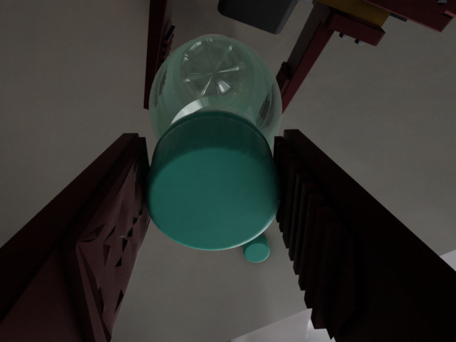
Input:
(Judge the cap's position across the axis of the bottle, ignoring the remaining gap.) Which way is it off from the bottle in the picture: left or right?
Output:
Left
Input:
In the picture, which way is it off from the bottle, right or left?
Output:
left
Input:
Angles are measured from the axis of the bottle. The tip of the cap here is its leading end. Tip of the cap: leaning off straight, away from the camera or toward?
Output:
Toward
